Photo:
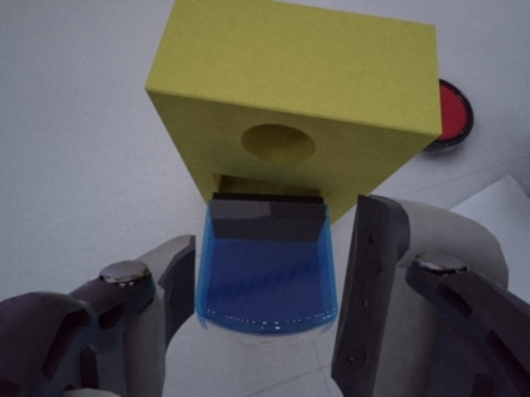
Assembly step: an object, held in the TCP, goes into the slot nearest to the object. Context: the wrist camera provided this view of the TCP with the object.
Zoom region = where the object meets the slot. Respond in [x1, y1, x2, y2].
[100, 127, 370, 397]
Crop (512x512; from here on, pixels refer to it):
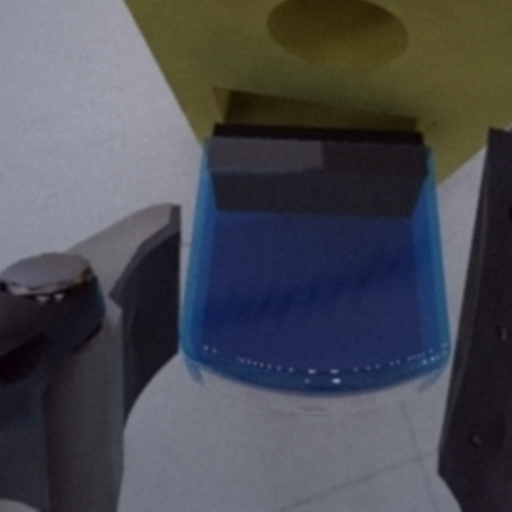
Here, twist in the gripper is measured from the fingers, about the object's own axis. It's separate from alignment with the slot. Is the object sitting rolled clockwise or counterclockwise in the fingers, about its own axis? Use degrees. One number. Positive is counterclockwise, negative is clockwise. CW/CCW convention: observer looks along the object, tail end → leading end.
0
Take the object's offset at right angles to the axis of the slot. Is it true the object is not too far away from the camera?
Yes
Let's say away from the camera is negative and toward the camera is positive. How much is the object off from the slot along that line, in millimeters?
+3.2 mm
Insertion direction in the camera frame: [0.15, -0.94, 0.32]
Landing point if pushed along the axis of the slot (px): (321, 117)
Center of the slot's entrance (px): (321, 122)
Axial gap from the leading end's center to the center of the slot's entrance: 8.3 mm
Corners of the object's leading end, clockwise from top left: (214, 119), (422, 128), (408, 177), (221, 169)
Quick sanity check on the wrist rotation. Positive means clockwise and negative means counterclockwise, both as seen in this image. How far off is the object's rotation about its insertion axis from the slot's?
-2°
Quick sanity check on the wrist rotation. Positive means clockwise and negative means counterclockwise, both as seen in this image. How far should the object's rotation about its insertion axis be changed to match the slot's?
2°
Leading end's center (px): (316, 149)
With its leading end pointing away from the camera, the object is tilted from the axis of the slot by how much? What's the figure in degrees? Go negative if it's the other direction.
24
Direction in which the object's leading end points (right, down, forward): [0.02, -0.74, 0.67]
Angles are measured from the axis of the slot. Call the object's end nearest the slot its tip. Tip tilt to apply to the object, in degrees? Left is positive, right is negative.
-6°
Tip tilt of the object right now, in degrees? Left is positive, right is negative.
+6°
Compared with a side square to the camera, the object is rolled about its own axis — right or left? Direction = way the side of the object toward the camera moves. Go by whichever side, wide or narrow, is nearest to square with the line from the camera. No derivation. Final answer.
Right
